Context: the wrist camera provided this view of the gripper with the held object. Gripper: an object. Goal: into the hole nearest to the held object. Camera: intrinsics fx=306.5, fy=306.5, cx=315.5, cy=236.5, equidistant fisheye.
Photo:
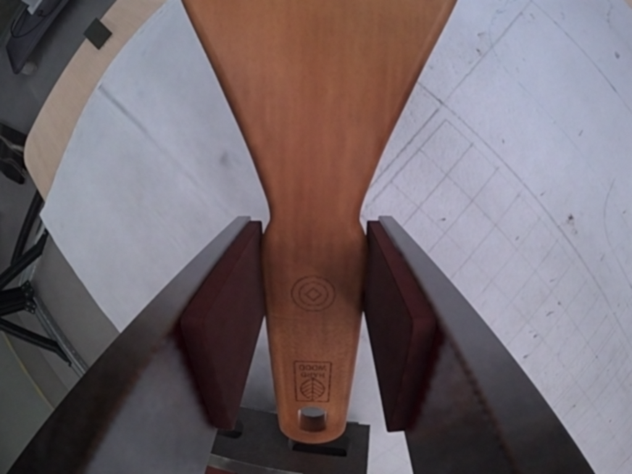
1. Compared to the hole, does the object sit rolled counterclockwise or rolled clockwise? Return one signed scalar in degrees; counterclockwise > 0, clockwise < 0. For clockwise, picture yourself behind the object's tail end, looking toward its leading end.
+6
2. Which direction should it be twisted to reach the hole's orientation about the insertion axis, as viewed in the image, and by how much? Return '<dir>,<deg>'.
clockwise,6
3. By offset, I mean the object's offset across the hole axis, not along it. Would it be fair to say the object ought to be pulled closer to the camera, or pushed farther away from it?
pulled
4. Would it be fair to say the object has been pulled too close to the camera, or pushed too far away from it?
pushed
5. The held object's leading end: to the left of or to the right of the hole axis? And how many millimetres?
Left, 3 mm
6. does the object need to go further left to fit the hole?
no
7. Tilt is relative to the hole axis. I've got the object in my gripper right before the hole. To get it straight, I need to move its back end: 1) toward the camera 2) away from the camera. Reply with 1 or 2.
1
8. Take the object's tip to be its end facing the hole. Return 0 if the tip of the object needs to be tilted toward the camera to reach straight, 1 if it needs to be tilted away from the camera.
1
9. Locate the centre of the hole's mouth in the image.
(319, 443)
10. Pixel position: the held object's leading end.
(312, 436)
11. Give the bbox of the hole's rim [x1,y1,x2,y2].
[286, 429, 352, 457]
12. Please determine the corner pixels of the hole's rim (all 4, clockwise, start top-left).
(290, 429), (352, 436), (350, 457), (286, 449)
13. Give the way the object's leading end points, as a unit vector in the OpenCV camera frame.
[-0.01, 0.90, 0.43]
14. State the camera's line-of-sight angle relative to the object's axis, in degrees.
27 deg
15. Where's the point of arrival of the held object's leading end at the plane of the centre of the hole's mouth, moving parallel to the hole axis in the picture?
(312, 438)
